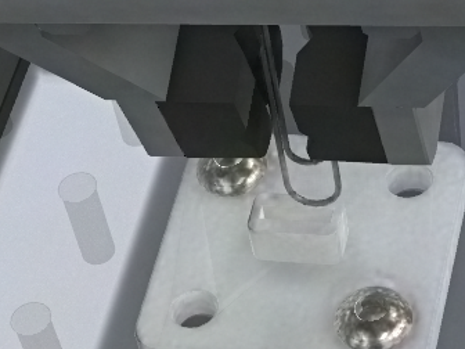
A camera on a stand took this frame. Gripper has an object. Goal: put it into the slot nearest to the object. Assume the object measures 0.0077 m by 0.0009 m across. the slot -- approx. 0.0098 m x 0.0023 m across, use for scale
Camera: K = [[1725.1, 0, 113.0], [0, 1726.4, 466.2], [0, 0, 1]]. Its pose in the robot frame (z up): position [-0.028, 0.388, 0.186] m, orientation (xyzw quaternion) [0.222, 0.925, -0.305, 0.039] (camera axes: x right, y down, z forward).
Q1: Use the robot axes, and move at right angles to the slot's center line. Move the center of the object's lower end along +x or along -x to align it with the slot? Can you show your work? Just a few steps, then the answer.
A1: Move right ≈ -2.9 mm, along [-0.94, 0.33, 0.00]
Move to the far side ≈ 1.7 mm, along [-0.33, -0.94, 0.00]
x: -2.9 × -0.94 + 1.7 × -0.33 = 2.2 mm
So: +x
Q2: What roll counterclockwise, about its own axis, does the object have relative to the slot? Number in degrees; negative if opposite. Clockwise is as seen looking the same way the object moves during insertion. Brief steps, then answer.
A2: Across its lower end, its midline runs from (294, 205) to (337, 206)
Matched to the slot, that would run from (294, 204) to (337, 206)
So it's rolled about 1° counterclockwise
So: +1
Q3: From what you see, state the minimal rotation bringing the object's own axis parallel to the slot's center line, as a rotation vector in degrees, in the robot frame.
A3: [-2, 0, 0]
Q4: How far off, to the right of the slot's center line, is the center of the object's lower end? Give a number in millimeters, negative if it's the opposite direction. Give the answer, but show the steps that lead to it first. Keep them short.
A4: Lower end at (316, 205), slot at (295, 213)
Gap along the axis ≈ 2.5 mm
Pushed straight in, it lands at (318, 218)
Its miss has a component of 21.7 px right
Scale that way ≈ 7.55 px/mm
Offset = 21.7 / 7.55 = 2.9 mm
So: +2.9
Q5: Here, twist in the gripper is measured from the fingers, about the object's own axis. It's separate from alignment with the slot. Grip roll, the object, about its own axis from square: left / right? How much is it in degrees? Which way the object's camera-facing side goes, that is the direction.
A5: 0°
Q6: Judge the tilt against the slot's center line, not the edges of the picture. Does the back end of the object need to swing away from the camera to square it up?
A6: No
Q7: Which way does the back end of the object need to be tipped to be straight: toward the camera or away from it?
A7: The back end needs to be tipped toward the camera.
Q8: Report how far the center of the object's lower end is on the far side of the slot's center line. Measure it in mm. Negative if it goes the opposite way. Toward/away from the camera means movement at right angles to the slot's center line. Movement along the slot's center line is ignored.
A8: -1.7
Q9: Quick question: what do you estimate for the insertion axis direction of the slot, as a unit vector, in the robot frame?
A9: [0.00, 0.00, -1.00]
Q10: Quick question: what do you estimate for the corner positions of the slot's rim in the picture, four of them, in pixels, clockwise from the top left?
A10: (262, 204), (332, 208), (329, 221), (258, 217)
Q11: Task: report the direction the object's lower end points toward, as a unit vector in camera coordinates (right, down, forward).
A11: [0.22, 0.57, 0.79]
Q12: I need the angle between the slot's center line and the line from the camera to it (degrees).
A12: 42°
